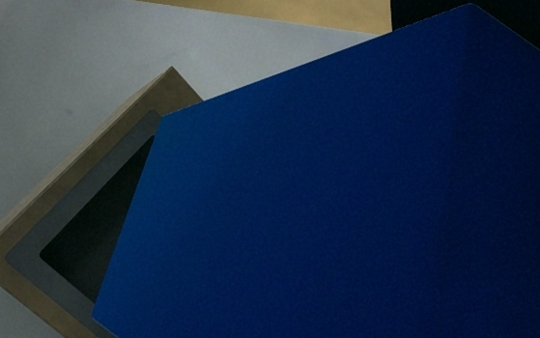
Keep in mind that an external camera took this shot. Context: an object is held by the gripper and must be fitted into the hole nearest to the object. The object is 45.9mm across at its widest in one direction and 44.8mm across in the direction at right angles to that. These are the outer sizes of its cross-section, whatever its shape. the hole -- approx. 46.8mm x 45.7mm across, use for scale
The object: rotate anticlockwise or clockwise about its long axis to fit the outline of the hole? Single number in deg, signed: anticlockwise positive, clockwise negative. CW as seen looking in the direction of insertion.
-23
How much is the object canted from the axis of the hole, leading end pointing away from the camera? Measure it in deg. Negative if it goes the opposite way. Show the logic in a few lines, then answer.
If it were straight, the object would be seen about 29° from end-on
It's seen about 32° from end-on
Its back end leans 32 - 29 = 3° further from the camera, so its leading end points nearer to the camera
Answer: -3
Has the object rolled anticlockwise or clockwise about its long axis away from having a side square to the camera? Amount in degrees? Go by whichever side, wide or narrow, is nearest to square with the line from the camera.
clockwise, 9°
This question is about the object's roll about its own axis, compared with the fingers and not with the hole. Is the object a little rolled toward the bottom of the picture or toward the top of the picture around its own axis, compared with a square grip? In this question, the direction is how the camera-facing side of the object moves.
down
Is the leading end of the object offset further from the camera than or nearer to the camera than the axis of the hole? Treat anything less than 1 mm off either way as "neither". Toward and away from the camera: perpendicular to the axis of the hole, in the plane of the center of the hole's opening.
further
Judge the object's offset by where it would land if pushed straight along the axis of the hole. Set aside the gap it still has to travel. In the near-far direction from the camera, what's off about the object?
It's too far from the camera.
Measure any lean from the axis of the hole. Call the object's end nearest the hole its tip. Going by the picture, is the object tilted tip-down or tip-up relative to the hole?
tip-up
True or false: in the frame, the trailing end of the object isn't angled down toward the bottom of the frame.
False
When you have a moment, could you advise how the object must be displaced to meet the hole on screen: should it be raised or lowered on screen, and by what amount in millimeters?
Lowered, 2.4 mm
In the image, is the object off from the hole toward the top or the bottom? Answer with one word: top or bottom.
top
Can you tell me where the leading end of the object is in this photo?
[216, 240]
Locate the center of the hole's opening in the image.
[158, 244]
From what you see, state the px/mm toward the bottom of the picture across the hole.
3.5
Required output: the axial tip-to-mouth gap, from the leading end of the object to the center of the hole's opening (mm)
31.7 mm
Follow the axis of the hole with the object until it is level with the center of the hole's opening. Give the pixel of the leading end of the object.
[164, 236]
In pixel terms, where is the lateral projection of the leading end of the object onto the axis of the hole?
[209, 250]
